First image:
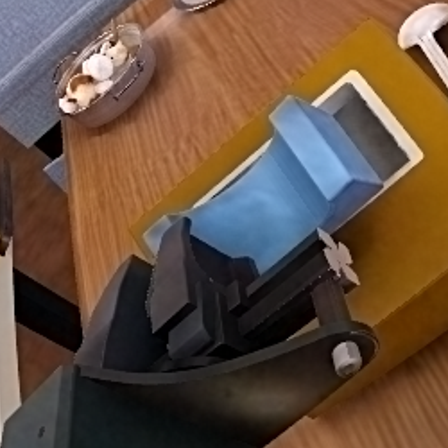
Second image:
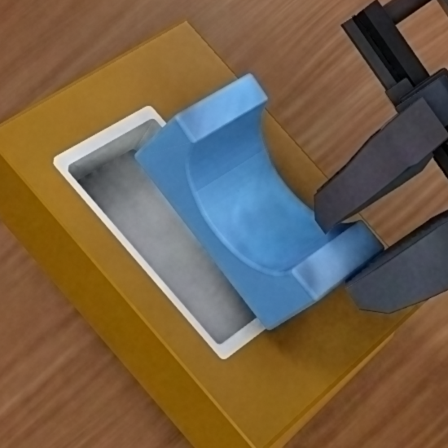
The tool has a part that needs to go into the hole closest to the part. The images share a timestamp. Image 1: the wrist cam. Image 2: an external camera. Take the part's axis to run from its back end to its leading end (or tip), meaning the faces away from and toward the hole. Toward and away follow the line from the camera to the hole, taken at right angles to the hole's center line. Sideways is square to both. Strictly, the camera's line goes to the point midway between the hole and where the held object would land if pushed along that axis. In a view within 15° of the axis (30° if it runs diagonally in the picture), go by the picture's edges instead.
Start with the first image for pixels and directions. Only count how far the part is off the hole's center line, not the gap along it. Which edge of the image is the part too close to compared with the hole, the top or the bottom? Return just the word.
bottom
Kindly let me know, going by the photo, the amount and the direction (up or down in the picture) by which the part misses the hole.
Down, 11.2 mm
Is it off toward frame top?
No
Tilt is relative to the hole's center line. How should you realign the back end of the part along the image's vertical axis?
Tilt it up
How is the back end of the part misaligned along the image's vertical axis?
Tilted down
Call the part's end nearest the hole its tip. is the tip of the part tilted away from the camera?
no
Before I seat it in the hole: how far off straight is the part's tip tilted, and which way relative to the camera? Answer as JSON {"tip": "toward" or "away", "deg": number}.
{"tip": "toward", "deg": 5}
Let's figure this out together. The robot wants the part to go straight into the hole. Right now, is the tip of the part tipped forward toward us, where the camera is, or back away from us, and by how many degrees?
Forward toward us, 5 degrees.
